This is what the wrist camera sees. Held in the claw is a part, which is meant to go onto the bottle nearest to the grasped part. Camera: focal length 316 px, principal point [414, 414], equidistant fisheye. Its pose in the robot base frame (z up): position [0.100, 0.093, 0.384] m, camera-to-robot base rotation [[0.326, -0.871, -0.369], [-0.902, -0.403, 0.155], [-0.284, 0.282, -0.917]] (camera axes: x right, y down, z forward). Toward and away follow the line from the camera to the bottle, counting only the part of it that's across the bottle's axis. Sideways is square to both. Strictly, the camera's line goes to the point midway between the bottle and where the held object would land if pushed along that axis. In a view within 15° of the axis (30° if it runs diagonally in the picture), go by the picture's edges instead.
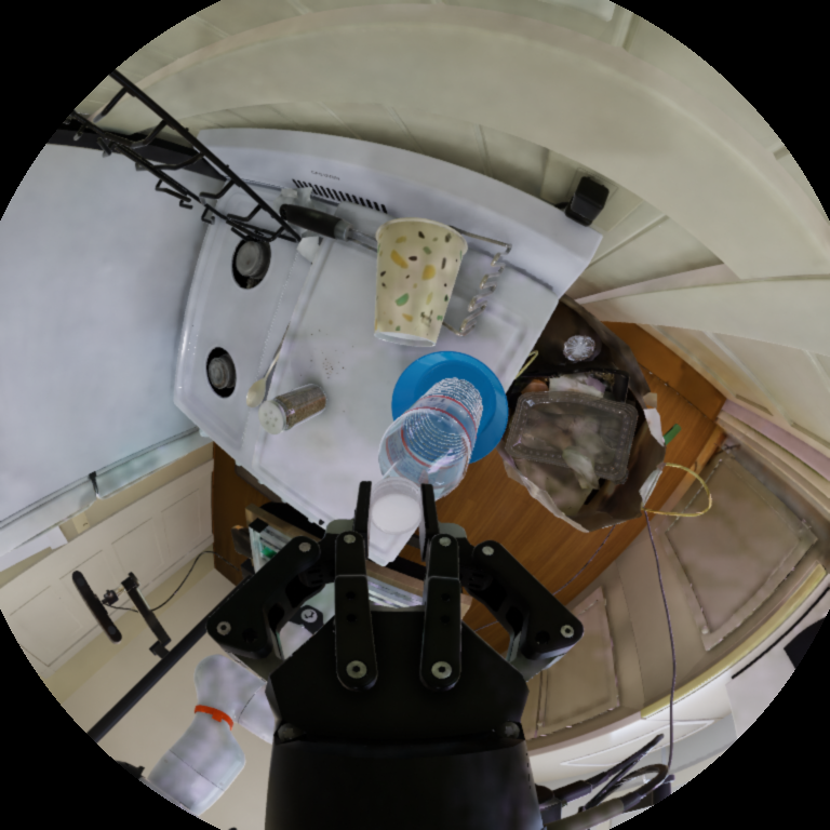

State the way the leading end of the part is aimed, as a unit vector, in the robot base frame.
[-0.10, 0.33, -0.94]

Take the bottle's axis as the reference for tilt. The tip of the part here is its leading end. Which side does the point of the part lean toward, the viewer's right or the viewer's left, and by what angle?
The viewer's left, 18°

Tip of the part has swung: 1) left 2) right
1

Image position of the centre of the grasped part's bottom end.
[395, 499]

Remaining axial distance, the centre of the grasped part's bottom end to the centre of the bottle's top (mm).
9 mm

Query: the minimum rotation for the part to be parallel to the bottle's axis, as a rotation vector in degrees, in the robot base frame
[-20, -6, 0]

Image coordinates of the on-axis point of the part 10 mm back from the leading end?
[395, 510]

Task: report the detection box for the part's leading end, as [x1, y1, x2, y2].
[369, 476, 421, 520]

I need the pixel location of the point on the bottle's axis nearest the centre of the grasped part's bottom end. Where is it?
[395, 498]

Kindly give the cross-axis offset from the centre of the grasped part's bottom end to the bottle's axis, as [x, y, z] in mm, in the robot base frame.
[0.6, 0.3, 0.0]

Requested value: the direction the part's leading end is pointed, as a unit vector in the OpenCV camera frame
[-0.07, -0.32, 0.95]

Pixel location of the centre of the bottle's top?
[400, 489]

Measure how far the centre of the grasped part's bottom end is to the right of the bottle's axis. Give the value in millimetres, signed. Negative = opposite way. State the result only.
0

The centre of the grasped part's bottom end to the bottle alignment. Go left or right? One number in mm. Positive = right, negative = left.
0

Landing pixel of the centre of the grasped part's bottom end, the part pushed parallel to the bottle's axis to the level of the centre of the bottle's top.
[401, 491]
